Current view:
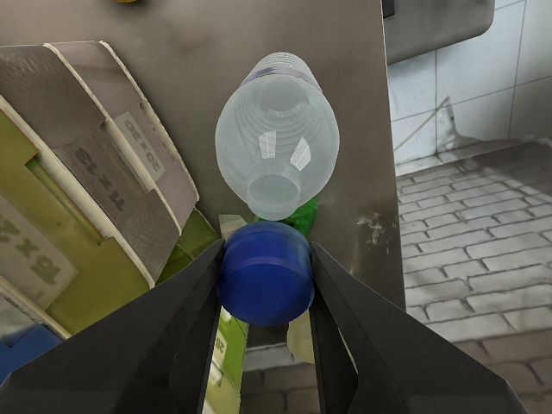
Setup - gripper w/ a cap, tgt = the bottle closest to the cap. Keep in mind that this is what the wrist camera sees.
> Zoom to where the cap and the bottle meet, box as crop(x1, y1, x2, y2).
crop(190, 140, 370, 320)
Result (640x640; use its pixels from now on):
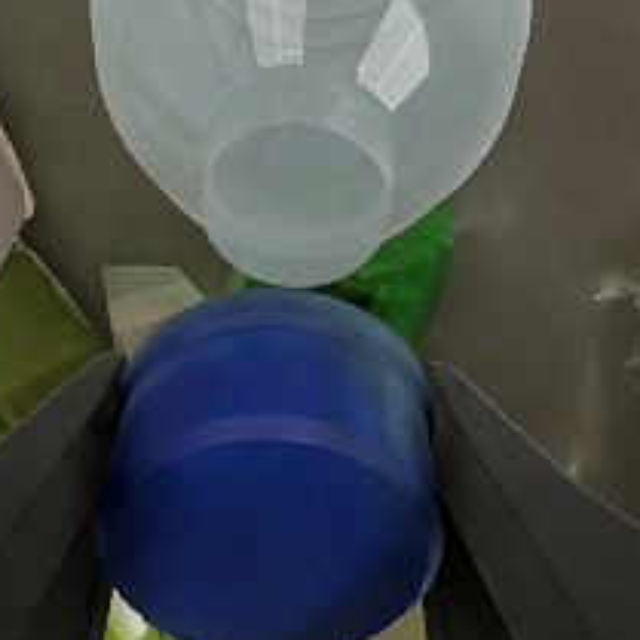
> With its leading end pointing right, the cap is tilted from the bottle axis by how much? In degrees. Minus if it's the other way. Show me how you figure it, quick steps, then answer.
Leading end at (275, 419)
20 mm back along its center line: (268, 559)
If it were straight, that would be at (264, 564)
The difference has a component of 4.1 px right
At about 10.49 px/mm, that's 4.1 / 10.49 = 0.4 mm
Its tail end leans asin(0.4 / 20) = 1° that way, so its leading end points left
Final answer: -1
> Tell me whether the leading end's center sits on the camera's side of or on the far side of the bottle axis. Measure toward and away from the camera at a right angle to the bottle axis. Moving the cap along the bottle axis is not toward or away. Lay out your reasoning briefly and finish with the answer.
Leading end at (275, 419), bottle at (295, 209)
Gap along the axis ≈ 33.2 mm
Pushed straight on, it lands at (288, 255)
Its miss has a component of 46.2 px away from the camera
Scale that way ≈ 6.08 px/mm
Offset = 46.2 / 6.08 = 7.6 mm
Final answer: Far side
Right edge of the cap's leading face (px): (432, 428)
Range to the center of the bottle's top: 13.5 cm
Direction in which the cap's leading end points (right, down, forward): [0.01, -0.51, 0.86]
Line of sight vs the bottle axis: 31 deg
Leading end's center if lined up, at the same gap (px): (283, 367)
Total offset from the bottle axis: 7.6 mm
